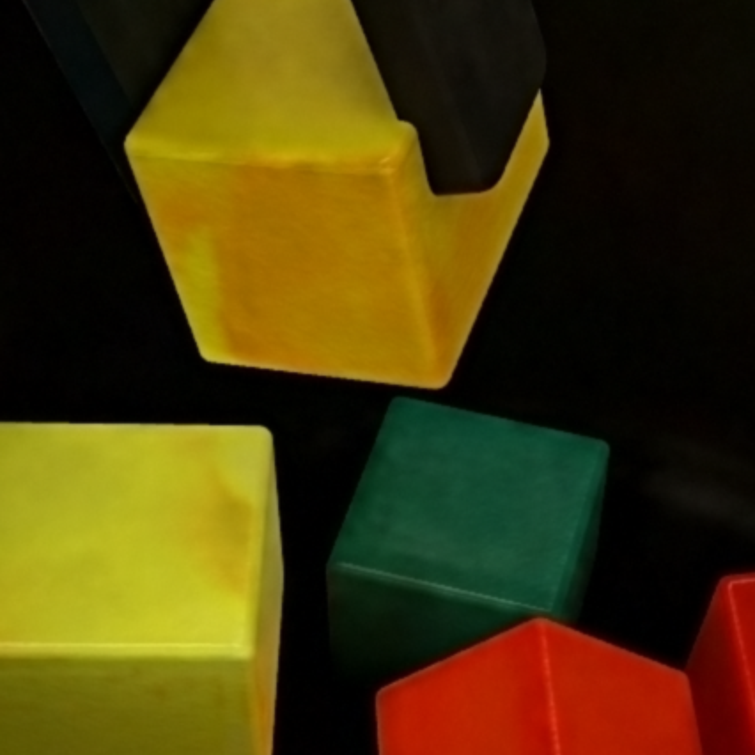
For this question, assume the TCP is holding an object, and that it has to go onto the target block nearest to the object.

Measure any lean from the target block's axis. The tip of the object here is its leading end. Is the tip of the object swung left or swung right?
It's swung right.
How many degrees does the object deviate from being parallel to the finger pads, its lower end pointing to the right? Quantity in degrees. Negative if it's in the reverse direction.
-10
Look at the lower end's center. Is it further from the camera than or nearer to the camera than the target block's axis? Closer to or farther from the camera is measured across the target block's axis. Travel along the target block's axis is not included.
nearer
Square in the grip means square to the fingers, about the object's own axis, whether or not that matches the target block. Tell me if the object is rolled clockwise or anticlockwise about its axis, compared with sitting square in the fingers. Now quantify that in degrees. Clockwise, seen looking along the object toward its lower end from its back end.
2° clockwise
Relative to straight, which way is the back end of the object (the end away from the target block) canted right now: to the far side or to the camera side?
Far side
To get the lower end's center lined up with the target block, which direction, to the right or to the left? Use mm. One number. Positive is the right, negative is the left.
11.2
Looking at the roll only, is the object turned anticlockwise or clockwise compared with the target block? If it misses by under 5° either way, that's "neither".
neither
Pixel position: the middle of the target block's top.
[472, 500]
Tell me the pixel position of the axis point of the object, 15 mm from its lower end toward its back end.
[354, 139]
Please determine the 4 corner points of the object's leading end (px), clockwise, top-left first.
[328, 124], [555, 139], [447, 395], [196, 367]
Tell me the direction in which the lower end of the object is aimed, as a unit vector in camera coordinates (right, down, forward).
[0.16, 0.66, 0.73]
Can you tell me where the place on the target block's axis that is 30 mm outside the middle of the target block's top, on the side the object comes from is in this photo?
[479, 343]
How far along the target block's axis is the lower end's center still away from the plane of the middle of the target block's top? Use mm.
51.9 mm
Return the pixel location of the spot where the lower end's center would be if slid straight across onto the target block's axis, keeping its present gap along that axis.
[485, 207]
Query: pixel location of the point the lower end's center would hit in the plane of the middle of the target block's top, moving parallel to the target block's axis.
[386, 540]
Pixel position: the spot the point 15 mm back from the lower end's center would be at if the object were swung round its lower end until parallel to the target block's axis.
[382, 142]
